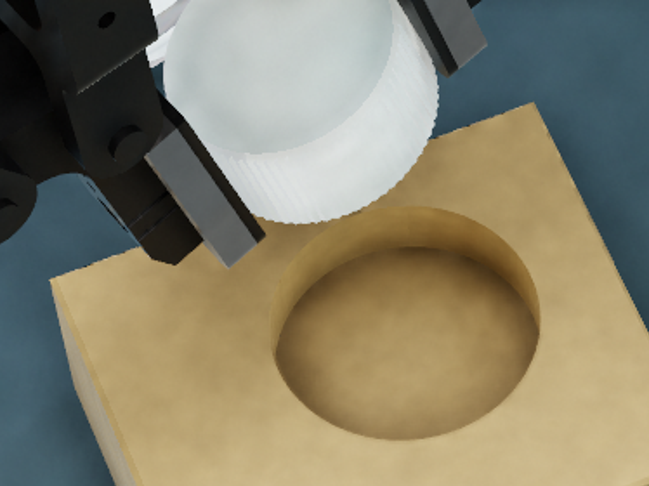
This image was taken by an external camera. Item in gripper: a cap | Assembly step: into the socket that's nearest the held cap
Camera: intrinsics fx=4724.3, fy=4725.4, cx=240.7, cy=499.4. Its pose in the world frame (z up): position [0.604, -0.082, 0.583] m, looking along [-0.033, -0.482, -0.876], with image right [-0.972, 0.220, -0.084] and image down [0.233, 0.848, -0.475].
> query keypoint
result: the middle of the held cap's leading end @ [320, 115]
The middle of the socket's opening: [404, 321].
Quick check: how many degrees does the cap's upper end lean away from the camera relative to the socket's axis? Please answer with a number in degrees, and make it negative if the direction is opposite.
0
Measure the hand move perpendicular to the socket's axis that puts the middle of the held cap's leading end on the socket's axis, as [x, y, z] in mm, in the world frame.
[-6.0, 15.1, 0.0]
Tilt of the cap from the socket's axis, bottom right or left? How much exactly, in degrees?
right, 14°
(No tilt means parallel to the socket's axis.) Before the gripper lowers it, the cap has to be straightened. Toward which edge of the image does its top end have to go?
Right
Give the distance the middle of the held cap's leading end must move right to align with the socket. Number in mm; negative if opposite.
8
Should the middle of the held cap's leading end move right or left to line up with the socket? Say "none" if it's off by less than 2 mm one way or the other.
right
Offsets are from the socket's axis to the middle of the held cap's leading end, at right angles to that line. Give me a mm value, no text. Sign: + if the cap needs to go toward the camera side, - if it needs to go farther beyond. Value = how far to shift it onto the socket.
14
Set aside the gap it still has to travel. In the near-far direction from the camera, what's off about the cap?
It's too far from the camera.
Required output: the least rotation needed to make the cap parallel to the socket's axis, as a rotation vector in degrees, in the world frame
[-2, -14, 0]
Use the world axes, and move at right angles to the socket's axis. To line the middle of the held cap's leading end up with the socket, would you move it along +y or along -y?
+y
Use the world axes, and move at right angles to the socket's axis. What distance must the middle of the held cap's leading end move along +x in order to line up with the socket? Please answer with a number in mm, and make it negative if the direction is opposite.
-6
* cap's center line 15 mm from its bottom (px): [284, 57]
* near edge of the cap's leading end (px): [332, 221]
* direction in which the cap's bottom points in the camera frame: [0.32, 0.43, 0.84]
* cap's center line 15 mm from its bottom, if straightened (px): [312, 51]
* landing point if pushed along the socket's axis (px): [336, 240]
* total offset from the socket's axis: 16 mm
